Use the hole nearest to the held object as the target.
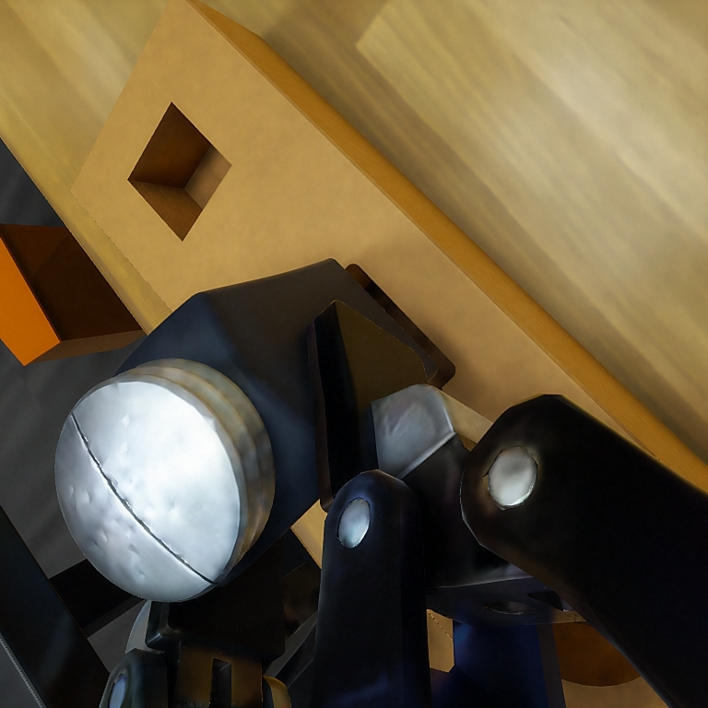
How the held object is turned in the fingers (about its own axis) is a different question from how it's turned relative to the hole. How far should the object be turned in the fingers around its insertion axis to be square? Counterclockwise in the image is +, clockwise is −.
-4°
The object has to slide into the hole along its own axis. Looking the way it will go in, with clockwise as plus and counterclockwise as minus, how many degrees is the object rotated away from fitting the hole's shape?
+2°
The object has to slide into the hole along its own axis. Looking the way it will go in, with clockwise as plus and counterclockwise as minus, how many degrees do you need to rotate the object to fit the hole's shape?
-2°
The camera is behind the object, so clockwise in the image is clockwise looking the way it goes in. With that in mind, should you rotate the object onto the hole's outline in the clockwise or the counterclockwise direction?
Rotate it in the counterclockwise direction.
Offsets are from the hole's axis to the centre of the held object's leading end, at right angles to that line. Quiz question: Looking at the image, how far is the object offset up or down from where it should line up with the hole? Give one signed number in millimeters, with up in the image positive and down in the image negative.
+3 mm
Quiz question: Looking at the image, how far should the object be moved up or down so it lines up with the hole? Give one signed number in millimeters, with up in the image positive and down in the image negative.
-3 mm
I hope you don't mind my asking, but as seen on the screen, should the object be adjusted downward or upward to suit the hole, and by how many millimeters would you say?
Downward, 3 mm
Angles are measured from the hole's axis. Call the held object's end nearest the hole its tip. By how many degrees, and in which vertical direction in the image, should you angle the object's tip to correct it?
7° down
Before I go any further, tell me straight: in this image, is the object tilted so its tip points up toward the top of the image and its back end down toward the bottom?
Yes
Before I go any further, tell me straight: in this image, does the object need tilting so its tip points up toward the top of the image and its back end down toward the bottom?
No
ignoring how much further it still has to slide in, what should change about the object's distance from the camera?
make it closer
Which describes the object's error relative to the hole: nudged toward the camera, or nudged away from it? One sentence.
It's nudged away from the camera.
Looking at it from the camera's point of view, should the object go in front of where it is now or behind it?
front
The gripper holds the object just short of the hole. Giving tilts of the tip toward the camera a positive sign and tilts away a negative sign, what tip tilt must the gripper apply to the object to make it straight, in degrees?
+3°
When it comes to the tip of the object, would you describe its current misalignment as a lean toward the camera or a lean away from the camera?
Away
